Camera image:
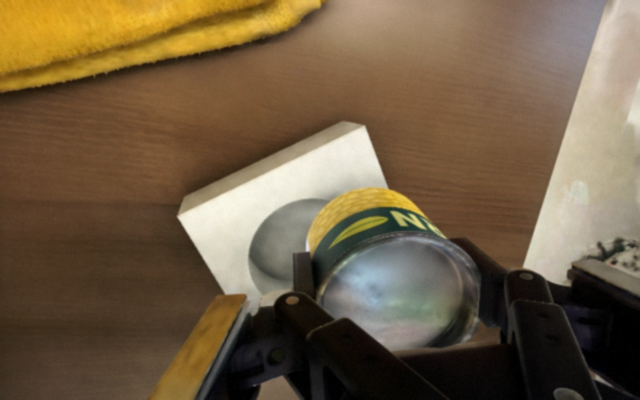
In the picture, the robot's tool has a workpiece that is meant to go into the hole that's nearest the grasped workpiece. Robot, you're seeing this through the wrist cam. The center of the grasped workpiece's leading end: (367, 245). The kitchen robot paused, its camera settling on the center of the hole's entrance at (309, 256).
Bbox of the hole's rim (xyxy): [248, 198, 365, 310]
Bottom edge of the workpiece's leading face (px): (364, 297)
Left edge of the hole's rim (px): (248, 262)
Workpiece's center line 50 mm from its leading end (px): (394, 304)
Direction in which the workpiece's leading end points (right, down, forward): [-0.09, -0.34, 0.94]
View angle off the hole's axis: 27°
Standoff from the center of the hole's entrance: 12 mm
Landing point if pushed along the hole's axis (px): (358, 236)
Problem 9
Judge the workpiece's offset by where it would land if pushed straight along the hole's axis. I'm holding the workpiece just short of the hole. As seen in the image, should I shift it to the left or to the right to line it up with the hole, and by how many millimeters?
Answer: To the left, 28 mm
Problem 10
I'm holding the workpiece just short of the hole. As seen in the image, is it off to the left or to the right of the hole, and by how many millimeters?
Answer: To the right, 28 mm
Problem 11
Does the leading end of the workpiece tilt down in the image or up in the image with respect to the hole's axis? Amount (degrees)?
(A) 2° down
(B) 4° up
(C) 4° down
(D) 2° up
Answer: B
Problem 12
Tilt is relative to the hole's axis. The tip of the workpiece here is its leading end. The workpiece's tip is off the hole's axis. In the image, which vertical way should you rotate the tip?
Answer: Down
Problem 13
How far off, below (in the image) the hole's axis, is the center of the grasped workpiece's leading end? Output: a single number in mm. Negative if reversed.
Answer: -8
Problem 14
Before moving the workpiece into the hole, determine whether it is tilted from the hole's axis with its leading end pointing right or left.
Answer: Right
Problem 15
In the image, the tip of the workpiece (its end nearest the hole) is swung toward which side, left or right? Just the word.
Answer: right
